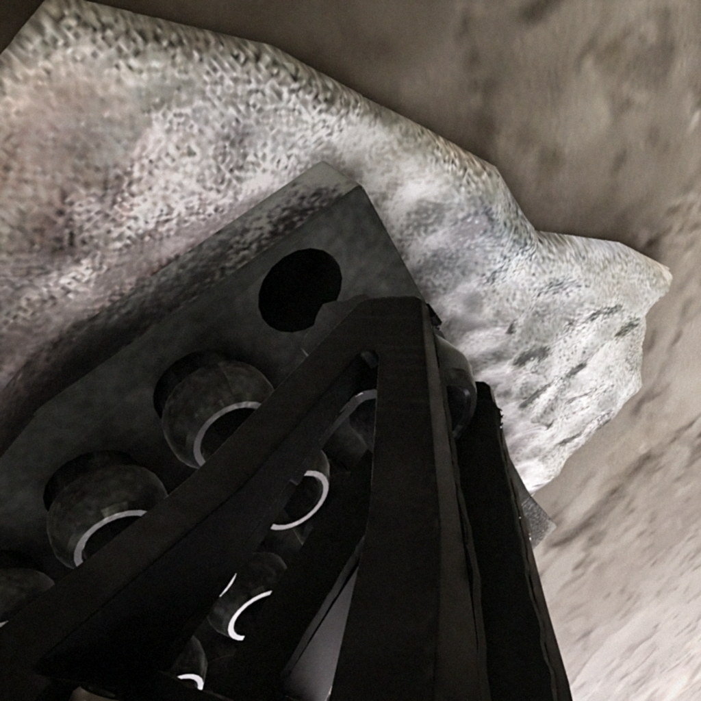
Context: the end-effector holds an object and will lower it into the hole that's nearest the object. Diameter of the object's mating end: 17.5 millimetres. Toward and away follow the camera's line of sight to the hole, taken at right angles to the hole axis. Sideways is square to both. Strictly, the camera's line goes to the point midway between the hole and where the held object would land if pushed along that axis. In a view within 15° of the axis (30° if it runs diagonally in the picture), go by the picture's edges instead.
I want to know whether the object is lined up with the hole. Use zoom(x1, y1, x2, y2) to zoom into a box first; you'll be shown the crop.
zoom(180, 190, 420, 430)
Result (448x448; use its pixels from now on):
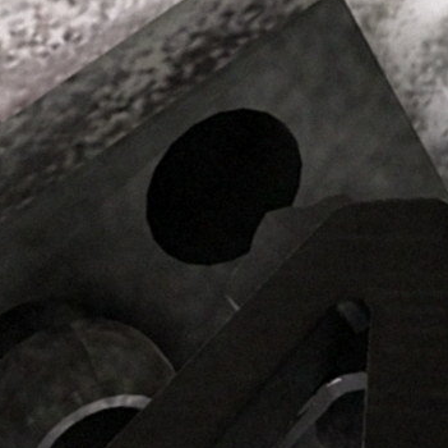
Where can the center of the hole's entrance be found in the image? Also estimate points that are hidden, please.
(225, 189)
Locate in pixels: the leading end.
(299, 267)
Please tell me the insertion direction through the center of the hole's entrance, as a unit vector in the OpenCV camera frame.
[-0.52, -0.52, 0.68]
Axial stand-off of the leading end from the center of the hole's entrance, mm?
14 mm
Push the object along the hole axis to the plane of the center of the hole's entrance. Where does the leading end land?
(231, 200)
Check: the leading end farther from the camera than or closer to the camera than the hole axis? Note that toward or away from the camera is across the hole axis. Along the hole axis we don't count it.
Farther
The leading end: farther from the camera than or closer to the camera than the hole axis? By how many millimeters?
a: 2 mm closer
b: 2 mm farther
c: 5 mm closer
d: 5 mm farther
b
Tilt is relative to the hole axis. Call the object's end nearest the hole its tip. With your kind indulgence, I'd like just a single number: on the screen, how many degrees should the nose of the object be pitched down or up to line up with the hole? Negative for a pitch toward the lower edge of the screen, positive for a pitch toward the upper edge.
+2°
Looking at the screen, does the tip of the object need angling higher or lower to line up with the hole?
Higher
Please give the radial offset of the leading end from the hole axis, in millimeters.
2 mm
